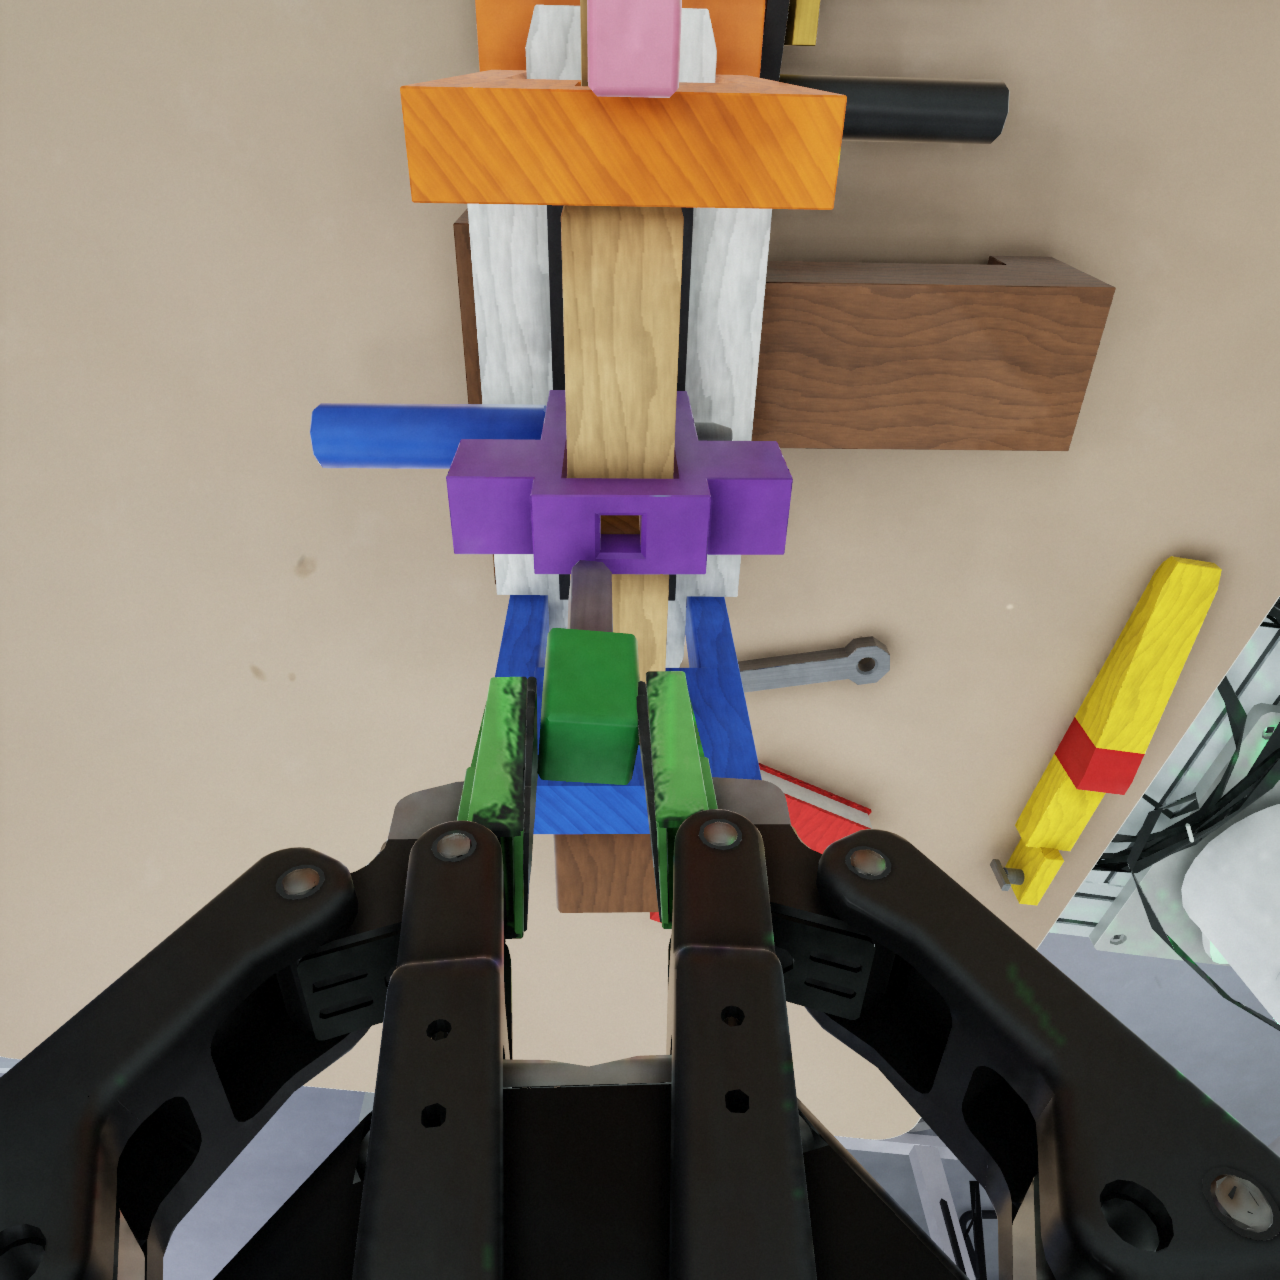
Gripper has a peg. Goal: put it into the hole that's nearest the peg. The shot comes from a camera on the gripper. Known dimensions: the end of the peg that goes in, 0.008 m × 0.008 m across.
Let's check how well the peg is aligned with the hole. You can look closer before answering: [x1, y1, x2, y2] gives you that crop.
[450, 470, 640, 660]
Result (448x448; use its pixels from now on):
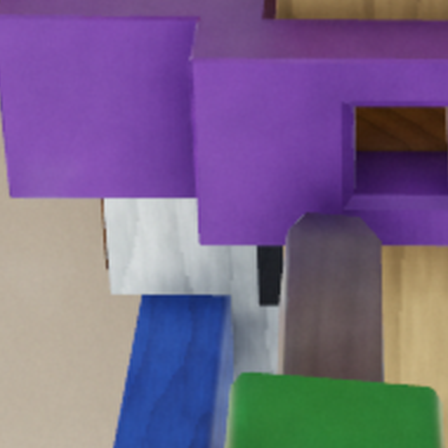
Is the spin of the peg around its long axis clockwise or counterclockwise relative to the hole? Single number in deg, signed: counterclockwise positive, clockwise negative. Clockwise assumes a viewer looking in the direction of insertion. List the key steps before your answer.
Across its leading end, its midline runs from x=296, y=233 to x=363, y=239
Matched to the hole, that would run from x=296, y=237 to x=363, y=236
So it's rolled about 7° clockwise
Final answer: -7
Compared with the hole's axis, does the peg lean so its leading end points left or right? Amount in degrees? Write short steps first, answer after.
Leading end at x=330, y=236
20 mm back along its center line: x=329, y=381
If it were straight, that would be at x=324, y=357
The difference has a component of 4.1 px right
At about 12.5 px/mm, that's 4.1 / 12.5 = 0.3 mm
Its rear end leans asin(0.3 / 20) = 1° that way, so its leading end points left
Final answer: left, 1°
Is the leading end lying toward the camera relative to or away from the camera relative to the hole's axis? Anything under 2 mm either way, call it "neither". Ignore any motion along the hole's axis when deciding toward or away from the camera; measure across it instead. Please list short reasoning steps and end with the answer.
Leading end at x=330, y=236, hole at x=402, y=156
Gap along the axis ≈ 1.7 mm
Pushed straight in, it lands at x=330, y=227
Its miss has a component of 72.6 px away from the camera
Scale that way ≈ 10.19 px/mm
Offset = 72.6 / 10.19 = 7.1 mm
Final answer: away
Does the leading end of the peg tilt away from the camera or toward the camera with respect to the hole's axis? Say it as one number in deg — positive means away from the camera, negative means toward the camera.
-7
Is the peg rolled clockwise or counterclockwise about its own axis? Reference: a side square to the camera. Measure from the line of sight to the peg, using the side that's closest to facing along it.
clockwise
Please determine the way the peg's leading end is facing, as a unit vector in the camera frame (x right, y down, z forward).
[-0.04, -0.64, 0.77]
